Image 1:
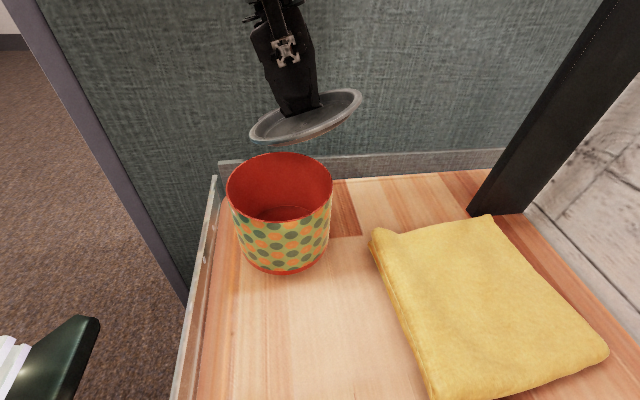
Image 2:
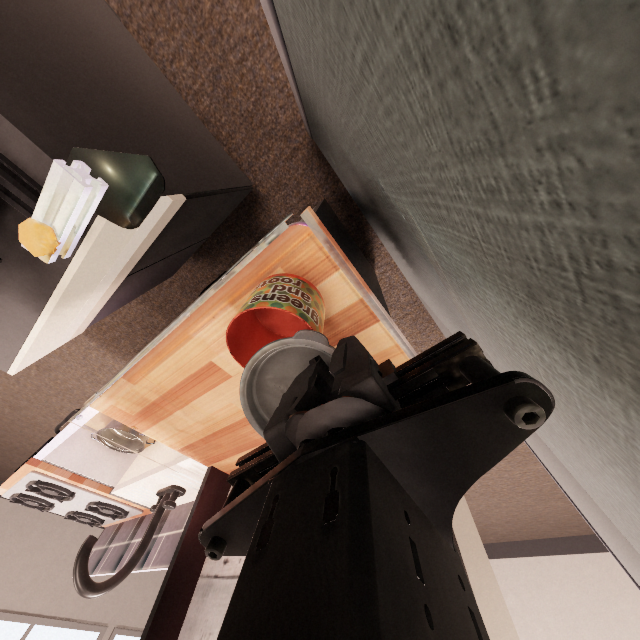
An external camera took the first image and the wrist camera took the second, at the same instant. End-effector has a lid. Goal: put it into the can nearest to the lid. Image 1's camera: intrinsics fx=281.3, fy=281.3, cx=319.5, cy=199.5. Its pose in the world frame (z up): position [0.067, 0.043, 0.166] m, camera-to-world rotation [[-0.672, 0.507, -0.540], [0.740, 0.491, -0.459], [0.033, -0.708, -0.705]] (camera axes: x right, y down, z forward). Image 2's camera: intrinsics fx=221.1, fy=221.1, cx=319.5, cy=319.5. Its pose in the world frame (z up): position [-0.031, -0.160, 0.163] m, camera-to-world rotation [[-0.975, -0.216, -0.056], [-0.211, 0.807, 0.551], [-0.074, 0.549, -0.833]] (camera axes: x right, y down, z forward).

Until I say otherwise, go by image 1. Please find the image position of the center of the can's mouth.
[280, 182]
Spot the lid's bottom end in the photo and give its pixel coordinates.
[307, 123]
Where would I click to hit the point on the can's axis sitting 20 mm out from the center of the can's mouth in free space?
[277, 155]
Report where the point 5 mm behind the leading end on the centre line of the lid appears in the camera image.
[304, 115]
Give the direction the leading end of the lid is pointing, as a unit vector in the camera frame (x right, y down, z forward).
[0.32, 0.78, 0.53]
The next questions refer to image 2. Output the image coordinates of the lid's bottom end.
[301, 391]
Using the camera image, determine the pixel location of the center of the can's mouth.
[273, 348]
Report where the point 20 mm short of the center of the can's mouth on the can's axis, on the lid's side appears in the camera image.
[264, 370]
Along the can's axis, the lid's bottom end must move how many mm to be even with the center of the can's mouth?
29.7 mm
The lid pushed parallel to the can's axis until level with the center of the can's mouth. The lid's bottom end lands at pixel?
[307, 355]
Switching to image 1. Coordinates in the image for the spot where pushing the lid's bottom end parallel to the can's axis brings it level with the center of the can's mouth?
[307, 165]
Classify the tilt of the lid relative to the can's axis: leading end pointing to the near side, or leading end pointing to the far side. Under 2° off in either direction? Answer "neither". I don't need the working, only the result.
Near side
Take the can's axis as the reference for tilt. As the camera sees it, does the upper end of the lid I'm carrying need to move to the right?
Yes
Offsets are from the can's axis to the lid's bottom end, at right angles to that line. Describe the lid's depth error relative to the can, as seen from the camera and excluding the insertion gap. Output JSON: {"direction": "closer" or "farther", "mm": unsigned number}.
{"direction": "farther", "mm": 16.0}
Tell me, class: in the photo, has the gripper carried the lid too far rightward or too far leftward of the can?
It has carried it too far rightward.
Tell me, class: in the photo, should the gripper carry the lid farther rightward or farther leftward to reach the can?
It should carry it farther leftward.
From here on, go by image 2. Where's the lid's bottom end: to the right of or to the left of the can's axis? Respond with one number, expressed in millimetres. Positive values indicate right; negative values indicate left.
23.5
